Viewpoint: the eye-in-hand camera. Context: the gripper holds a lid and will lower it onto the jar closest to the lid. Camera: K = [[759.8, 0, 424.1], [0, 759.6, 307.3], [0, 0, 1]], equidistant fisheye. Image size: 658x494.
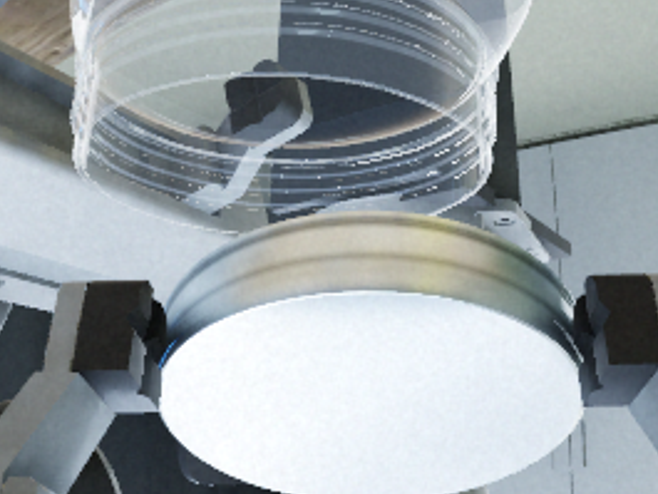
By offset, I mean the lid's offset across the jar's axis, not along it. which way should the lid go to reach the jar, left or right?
left
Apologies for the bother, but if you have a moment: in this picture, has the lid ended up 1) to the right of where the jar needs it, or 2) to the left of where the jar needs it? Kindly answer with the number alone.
1
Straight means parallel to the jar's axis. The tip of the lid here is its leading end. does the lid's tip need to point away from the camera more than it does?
no
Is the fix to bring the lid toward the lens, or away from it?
Toward the lens, 21.0 mm.
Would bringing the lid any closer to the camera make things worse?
No
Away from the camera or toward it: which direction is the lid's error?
Away from the camera.
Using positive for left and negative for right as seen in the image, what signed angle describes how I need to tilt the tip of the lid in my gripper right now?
2.1°
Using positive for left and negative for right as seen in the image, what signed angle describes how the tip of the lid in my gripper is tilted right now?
-2.1°
